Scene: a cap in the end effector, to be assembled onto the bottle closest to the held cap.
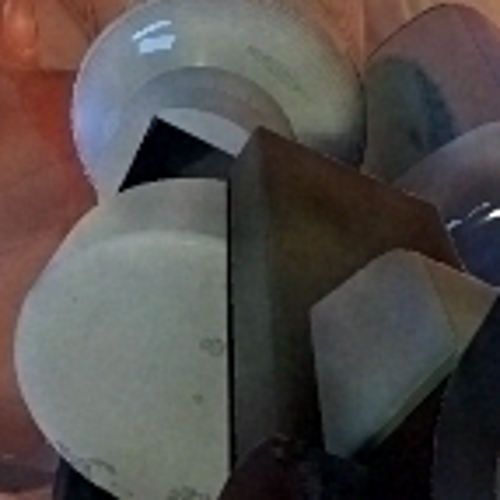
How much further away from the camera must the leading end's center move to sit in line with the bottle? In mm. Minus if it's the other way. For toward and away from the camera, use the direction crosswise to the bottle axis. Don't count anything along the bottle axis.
+6.5
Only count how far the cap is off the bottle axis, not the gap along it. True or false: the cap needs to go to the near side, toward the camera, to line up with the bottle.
False
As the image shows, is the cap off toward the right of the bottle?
Yes
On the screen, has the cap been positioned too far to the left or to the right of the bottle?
It has been positioned too far to the right.
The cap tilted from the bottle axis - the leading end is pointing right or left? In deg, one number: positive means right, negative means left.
+2
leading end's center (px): [210, 330]
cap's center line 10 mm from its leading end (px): [191, 391]
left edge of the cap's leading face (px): [53, 270]
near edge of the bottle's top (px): [212, 112]
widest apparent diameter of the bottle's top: 194 px
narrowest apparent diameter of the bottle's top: 161 px
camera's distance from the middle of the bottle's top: 12.0 cm
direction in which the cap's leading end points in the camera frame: [0.28, -0.42, 0.86]
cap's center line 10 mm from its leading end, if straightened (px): [193, 394]
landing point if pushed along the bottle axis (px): [249, 180]
